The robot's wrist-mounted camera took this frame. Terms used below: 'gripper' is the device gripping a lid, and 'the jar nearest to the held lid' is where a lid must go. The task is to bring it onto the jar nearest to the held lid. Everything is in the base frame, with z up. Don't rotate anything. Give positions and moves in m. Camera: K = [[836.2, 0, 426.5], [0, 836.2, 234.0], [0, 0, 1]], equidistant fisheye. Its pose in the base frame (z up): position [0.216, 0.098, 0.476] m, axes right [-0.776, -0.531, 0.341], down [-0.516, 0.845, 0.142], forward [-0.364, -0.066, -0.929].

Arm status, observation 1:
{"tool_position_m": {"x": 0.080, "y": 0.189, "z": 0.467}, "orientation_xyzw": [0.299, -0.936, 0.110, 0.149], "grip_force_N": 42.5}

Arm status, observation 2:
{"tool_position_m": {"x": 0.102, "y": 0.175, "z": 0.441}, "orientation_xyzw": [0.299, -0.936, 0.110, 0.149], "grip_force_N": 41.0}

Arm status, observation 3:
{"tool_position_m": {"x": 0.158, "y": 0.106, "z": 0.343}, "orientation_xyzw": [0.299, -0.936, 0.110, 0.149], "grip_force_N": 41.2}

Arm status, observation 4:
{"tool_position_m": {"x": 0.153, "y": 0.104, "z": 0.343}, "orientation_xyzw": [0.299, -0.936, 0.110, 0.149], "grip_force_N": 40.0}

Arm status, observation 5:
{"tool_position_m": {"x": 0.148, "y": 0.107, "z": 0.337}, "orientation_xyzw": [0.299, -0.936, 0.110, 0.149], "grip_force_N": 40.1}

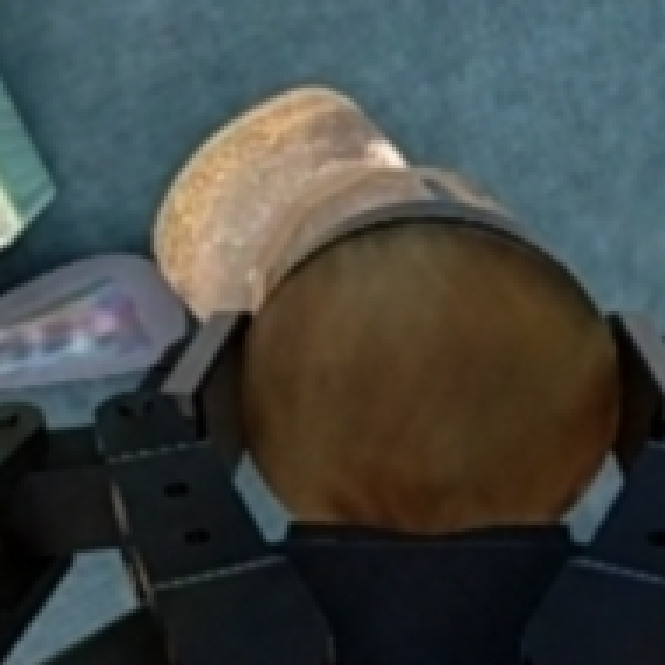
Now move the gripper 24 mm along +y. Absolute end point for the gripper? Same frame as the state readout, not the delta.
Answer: {"x": 0.148, "y": 0.131, "z": 0.337}
